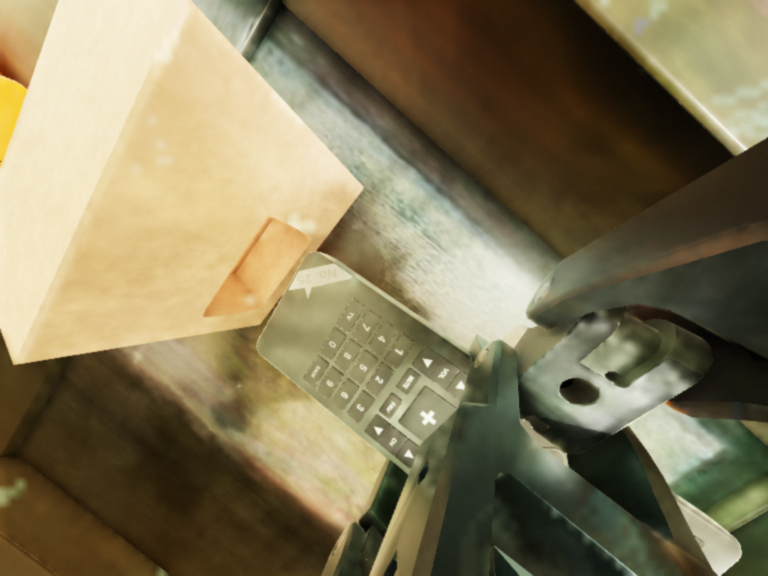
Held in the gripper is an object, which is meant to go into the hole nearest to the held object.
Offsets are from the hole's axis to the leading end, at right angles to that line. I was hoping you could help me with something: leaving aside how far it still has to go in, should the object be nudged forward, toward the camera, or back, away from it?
forward

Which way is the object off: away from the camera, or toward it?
away

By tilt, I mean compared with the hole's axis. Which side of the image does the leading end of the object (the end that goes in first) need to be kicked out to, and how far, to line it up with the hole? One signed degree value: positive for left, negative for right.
-11°

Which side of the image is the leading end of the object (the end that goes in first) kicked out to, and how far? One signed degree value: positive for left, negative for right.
11°

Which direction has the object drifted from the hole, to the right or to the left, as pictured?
It has drifted to the right.
